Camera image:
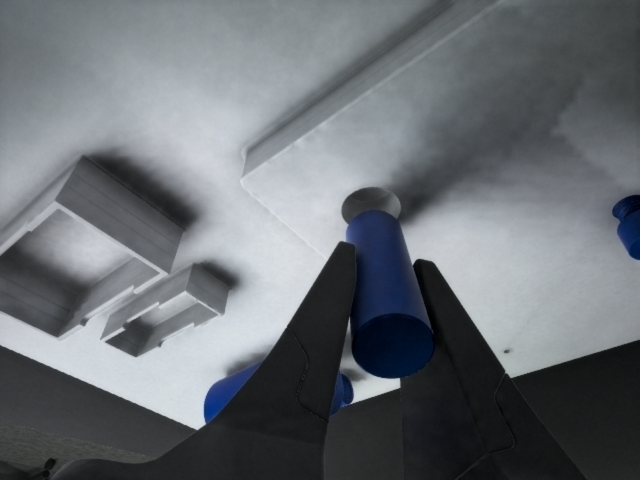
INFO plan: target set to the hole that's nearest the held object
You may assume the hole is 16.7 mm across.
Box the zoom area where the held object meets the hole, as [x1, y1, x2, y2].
[150, 90, 510, 450]
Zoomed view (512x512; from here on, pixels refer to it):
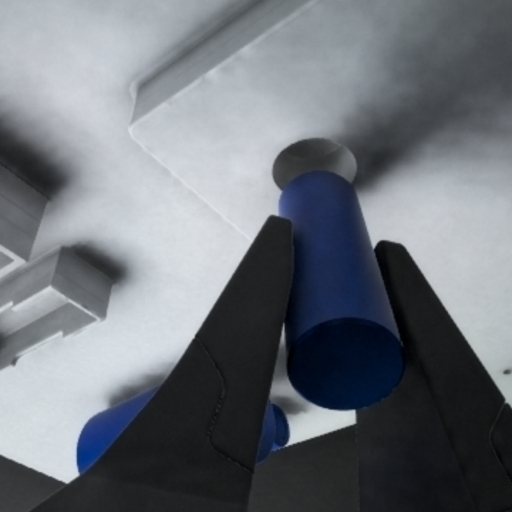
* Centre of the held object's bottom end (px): (318, 206)
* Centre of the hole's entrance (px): (314, 171)
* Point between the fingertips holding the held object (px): (318, 247)
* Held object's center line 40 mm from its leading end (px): (338, 327)
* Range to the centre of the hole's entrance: 13.6 cm
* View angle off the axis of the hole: 42 deg
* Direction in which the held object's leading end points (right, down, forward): [0.03, -0.45, 0.89]
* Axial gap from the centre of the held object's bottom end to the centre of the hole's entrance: 6 mm
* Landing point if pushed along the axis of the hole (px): (316, 185)
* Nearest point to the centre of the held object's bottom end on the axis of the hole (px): (316, 192)
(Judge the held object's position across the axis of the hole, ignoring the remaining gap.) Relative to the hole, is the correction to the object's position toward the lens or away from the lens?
Toward the lens
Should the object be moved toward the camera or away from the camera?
toward the camera
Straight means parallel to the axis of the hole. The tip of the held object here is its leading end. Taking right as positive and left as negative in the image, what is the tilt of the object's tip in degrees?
-2°
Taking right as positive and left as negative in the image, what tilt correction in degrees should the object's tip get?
2°
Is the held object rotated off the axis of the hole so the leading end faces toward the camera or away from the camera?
Away
